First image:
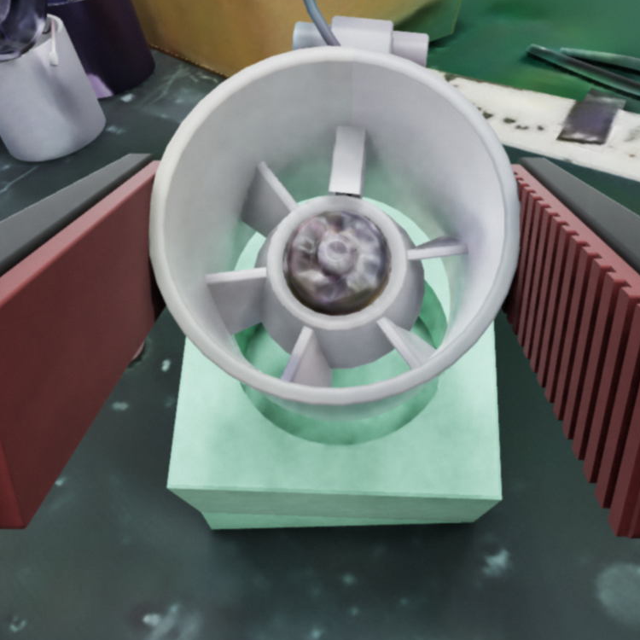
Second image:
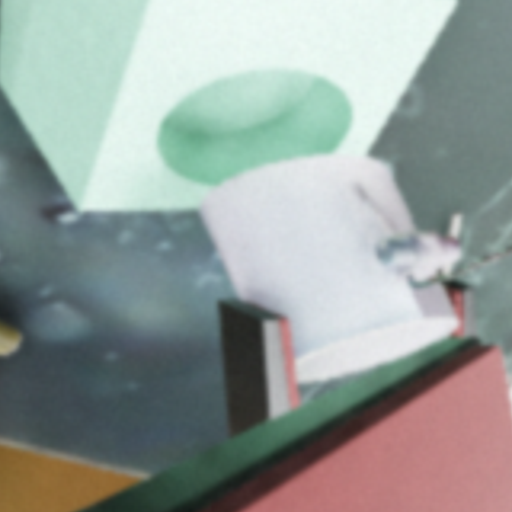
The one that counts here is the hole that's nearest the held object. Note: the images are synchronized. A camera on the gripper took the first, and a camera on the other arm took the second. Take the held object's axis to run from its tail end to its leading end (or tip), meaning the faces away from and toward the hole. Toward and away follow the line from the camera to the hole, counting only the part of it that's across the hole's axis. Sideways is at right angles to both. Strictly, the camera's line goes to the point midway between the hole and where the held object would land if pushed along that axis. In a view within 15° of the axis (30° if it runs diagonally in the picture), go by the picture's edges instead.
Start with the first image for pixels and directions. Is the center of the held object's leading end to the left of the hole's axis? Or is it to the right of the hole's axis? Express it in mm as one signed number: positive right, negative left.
+0.1
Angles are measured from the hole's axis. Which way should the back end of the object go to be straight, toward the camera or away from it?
Away from the camera, by 13°.
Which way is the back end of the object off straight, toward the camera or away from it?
Toward the camera, by 13°.
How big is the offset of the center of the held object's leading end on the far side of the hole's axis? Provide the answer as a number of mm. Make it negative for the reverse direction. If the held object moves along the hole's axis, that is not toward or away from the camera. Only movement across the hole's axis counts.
-0.2
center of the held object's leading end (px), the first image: (339, 300)
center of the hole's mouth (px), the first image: (340, 338)
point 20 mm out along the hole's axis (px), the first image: (339, 305)
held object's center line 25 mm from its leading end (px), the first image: (337, 271)
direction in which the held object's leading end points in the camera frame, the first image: [0.01, 0.14, 0.99]
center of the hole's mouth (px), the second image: (261, 131)
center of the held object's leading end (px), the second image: (299, 192)
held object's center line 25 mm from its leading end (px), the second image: (333, 265)
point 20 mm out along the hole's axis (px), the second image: (293, 183)
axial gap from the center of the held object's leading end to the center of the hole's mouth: 23.3 mm
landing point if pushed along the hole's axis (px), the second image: (261, 132)
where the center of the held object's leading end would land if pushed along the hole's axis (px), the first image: (340, 339)
